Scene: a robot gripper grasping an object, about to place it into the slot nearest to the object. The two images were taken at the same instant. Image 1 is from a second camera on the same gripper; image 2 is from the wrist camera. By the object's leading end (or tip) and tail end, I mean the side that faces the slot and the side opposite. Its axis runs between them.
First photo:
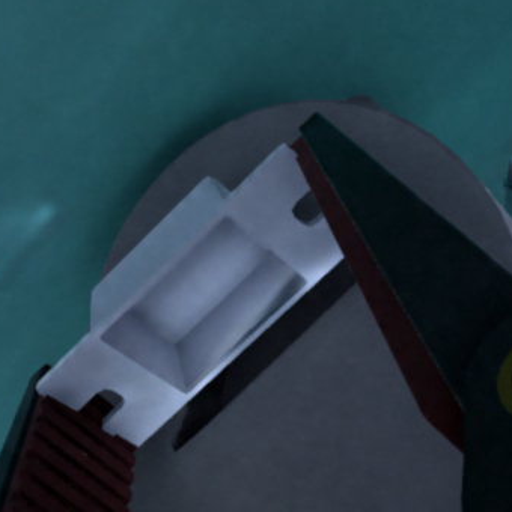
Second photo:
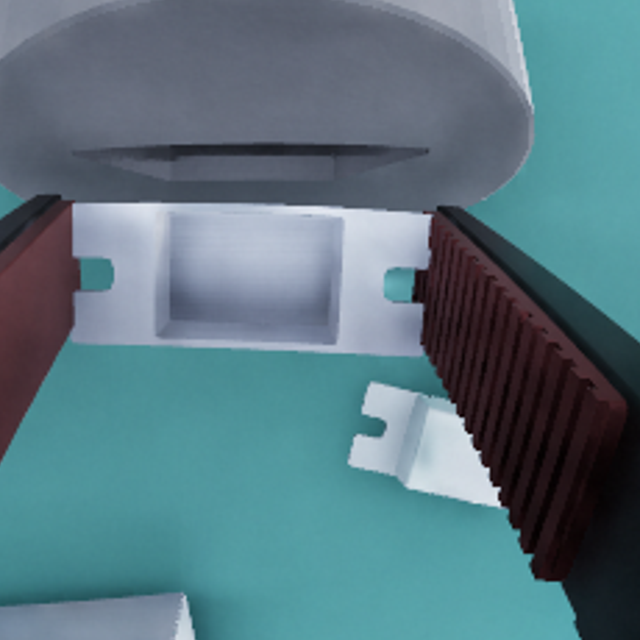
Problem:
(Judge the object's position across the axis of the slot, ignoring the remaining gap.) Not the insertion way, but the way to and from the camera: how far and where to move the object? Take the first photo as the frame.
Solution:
1.4 mm farther from the camera
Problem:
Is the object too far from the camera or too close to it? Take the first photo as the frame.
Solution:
Too close to the camera, by 1.4 mm.
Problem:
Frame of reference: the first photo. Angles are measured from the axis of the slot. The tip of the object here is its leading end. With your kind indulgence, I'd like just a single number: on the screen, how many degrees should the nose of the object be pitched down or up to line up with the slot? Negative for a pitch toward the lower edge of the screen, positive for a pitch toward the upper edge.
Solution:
+15°
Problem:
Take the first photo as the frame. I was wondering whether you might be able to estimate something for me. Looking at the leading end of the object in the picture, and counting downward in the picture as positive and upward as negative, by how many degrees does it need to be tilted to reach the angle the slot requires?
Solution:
-15°
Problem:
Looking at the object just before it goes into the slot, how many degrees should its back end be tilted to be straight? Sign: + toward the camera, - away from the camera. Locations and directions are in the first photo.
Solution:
+21°
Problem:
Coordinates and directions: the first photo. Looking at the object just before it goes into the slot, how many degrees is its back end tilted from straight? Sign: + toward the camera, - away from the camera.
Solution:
-21°
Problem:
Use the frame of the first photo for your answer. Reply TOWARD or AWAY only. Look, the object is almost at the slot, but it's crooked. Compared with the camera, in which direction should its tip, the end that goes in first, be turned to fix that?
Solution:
AWAY
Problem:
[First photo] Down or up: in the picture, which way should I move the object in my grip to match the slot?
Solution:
up
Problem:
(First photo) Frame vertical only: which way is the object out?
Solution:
Toward the bottom
